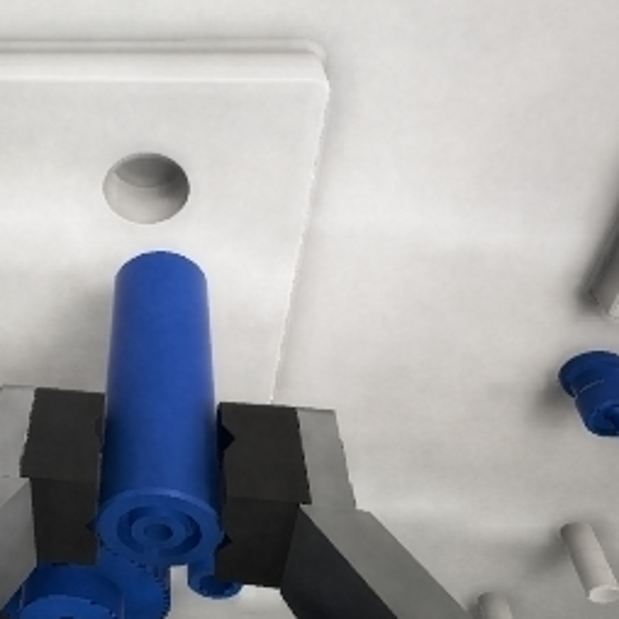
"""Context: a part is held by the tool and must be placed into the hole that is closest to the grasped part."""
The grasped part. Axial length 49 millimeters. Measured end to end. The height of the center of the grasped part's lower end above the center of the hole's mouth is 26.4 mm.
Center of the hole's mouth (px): (145, 190)
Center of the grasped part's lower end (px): (160, 286)
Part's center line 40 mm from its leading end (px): (158, 472)
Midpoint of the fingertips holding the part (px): (160, 419)
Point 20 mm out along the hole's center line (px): (142, 251)
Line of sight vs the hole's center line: 33°
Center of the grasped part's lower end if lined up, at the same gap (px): (141, 273)
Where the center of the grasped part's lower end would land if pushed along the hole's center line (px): (162, 201)

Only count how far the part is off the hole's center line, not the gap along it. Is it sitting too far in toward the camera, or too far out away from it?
Too far out away from it

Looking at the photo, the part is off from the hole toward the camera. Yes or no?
No

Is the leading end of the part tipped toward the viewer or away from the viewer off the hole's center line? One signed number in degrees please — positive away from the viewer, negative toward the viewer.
+1

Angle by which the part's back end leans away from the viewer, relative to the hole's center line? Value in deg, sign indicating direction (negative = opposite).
-1

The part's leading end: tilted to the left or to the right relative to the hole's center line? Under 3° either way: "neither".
neither
